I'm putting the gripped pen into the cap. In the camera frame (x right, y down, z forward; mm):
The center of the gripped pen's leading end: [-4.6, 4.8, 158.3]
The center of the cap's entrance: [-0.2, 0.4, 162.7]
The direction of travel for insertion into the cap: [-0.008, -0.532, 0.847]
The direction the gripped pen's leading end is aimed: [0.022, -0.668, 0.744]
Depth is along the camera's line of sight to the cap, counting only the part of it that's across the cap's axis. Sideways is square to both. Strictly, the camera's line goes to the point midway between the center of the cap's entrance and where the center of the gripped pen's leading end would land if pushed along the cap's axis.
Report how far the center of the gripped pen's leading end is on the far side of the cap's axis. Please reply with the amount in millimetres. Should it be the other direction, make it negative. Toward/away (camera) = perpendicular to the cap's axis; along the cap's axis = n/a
1.5
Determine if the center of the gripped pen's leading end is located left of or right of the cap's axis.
Left
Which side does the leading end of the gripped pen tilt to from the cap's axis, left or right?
Right
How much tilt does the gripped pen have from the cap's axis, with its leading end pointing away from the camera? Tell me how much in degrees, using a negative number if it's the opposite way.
-10
